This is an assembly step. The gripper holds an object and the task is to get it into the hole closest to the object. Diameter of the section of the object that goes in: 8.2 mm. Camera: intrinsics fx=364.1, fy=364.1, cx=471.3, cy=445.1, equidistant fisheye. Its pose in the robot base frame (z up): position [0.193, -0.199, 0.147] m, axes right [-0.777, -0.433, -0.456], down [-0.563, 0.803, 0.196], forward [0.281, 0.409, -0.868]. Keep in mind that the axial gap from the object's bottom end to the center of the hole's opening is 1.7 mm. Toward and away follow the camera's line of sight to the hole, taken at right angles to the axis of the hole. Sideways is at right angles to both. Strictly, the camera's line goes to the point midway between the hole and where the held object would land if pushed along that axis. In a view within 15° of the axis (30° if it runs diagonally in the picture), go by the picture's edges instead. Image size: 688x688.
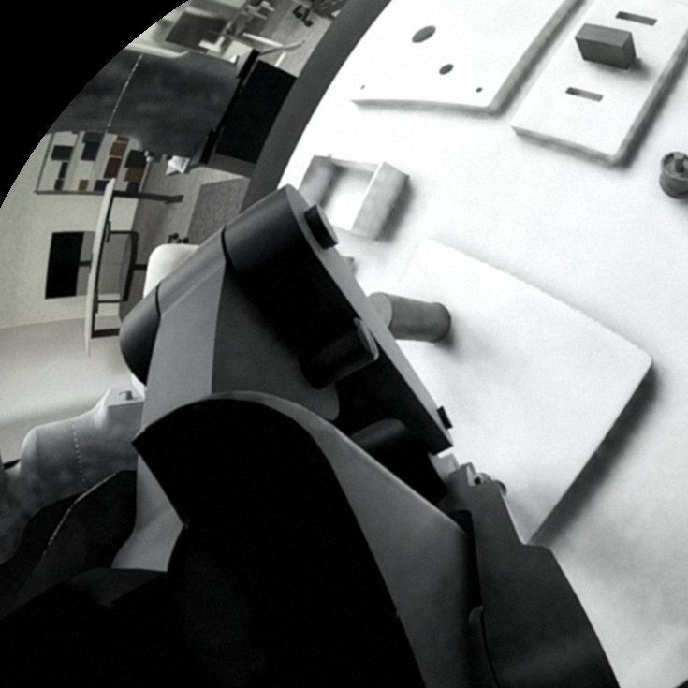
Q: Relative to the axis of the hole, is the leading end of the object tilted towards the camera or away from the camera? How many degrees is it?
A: 5° away
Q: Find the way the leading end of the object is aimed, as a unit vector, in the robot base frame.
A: [0.18, 0.03, -0.98]
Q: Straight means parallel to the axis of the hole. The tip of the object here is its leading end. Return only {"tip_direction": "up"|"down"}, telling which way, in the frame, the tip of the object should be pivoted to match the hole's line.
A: {"tip_direction": "down"}
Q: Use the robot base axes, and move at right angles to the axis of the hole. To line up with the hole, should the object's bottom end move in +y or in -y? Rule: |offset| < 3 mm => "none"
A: none
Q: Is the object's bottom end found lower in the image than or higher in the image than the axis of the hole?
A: Higher
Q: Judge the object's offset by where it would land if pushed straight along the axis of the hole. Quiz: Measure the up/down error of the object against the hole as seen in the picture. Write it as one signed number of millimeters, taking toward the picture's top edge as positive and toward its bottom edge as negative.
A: +6 mm
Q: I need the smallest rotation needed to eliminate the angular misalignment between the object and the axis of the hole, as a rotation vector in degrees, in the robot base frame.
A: [-2, 10, 0]
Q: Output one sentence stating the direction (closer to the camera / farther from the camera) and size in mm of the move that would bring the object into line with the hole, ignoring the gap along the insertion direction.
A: Move it 2 mm closer to the camera.
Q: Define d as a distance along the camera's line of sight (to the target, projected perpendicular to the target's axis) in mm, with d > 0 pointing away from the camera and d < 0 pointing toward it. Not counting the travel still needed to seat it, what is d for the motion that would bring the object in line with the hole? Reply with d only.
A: -2
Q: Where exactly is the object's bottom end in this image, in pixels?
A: (482, 481)
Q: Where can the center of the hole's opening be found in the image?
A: (496, 490)
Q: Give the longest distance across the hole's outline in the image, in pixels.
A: 22
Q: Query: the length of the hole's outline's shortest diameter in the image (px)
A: 19
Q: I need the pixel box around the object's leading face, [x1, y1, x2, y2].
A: [472, 471, 492, 490]
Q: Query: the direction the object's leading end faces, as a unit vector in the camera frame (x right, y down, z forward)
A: [0.30, -0.27, 0.92]
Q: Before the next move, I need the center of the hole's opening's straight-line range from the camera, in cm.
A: 14.6 cm
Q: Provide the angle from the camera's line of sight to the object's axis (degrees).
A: 27
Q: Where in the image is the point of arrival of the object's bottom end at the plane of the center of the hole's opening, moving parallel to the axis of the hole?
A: (484, 480)
